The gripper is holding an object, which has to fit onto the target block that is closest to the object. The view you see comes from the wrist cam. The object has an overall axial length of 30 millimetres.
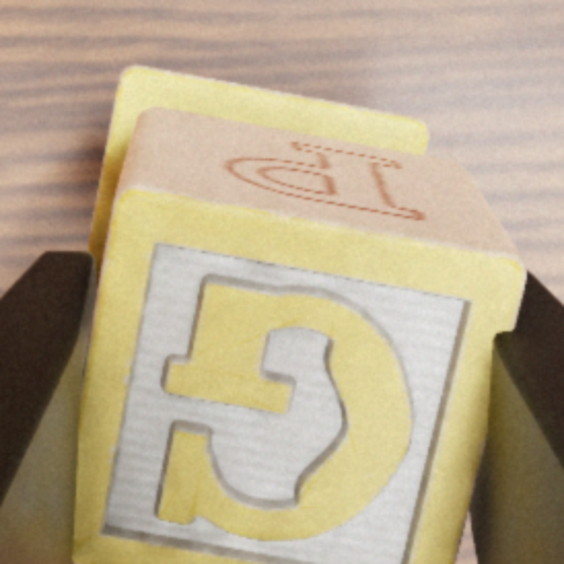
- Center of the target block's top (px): [247, 246]
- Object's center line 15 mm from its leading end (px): [277, 345]
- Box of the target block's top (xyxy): [61, 59, 436, 433]
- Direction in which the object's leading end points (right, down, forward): [0.03, -0.24, 0.97]
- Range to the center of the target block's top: 14.8 cm
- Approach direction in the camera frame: [0.02, -0.03, 1.00]
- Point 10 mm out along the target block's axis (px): [250, 255]
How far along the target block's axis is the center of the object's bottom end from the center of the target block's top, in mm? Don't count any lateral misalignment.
Can't tell exactly when looking along the axis: about 1 to 16 mm. A look from the side would help.
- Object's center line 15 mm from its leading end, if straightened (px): [280, 308]
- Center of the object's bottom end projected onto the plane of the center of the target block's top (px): [270, 284]
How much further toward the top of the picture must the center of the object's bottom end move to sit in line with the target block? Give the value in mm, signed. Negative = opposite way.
+3.6
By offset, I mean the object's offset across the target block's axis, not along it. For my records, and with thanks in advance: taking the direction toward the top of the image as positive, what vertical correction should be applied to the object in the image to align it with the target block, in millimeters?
+3.6 mm
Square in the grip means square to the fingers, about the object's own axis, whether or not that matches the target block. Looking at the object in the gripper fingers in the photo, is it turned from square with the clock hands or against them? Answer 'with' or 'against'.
with
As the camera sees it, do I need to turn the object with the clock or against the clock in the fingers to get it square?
against
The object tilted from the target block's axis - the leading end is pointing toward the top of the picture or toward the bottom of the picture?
Up
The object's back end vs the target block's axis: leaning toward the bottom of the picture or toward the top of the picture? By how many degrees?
12 deg down
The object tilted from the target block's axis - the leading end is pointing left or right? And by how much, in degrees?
1 deg right
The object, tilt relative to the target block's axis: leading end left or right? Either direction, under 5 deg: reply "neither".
neither
